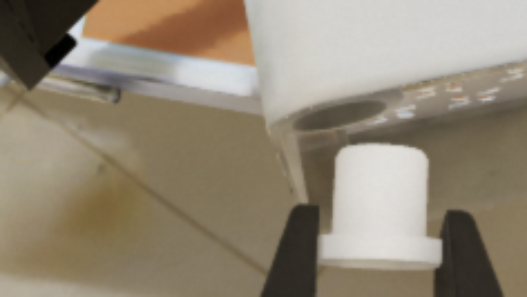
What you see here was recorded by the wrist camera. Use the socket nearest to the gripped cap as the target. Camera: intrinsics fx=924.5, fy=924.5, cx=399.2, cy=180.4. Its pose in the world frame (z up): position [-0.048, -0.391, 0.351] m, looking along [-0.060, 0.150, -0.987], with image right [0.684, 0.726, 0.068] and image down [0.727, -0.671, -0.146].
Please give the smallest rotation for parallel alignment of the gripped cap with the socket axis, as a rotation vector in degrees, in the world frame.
[0, 0, 15]

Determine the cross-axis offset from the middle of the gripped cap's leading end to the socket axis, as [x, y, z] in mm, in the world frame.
[-2.4, -4.1, -0.3]

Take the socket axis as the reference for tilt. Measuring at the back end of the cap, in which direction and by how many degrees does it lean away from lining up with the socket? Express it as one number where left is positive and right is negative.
+14.9°

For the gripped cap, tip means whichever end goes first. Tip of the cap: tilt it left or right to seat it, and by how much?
Left by 14.9°

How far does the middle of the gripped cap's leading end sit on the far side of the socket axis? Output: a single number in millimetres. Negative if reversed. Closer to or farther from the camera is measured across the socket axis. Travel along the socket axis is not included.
0

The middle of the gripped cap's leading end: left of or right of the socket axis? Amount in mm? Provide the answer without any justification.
5 mm right

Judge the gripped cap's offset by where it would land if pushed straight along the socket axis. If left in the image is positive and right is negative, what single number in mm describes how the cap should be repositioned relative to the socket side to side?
+5 mm

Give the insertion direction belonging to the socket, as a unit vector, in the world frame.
[-0.86, 0.51, 0.00]

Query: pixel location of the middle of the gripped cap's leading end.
(382, 152)

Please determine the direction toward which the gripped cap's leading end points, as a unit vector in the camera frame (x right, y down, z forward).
[0.04, -0.99, 0.15]

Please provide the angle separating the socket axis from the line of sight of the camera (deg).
77.9

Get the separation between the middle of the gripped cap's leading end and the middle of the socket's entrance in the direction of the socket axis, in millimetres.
6

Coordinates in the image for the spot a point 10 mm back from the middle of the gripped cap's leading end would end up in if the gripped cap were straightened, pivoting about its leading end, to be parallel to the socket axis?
(397, 220)

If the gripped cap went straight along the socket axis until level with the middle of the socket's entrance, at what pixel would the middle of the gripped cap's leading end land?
(372, 108)
